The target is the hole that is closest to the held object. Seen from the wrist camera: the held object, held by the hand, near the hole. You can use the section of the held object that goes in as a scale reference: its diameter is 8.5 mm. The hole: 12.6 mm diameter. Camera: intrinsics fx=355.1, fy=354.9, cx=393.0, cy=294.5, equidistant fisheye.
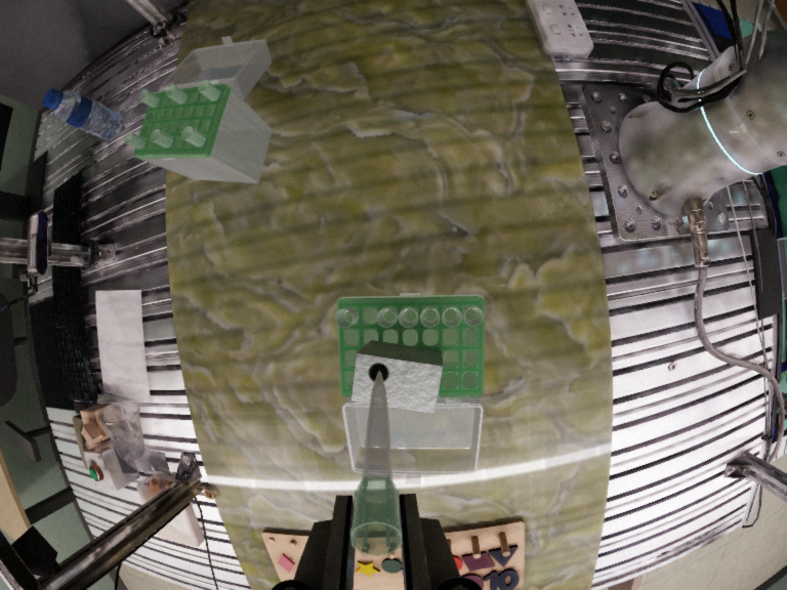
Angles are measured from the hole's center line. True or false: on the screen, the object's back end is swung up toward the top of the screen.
False
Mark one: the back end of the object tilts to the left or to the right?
right
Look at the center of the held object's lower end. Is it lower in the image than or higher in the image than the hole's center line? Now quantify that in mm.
1.5 mm higher
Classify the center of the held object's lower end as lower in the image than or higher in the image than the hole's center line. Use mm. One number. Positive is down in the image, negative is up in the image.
-1.5
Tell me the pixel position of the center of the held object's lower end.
(379, 371)
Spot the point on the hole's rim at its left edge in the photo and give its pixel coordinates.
(369, 372)
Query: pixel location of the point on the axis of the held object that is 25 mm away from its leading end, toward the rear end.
(379, 385)
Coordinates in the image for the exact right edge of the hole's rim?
(388, 373)
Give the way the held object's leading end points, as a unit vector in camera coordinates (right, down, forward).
[-0.03, -0.11, 0.99]
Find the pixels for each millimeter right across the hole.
1.5
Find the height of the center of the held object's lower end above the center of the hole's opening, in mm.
2.3
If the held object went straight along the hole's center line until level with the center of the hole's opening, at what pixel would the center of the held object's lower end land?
(380, 370)
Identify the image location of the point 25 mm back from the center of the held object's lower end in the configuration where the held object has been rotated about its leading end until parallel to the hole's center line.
(373, 381)
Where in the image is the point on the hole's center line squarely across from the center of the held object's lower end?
(378, 373)
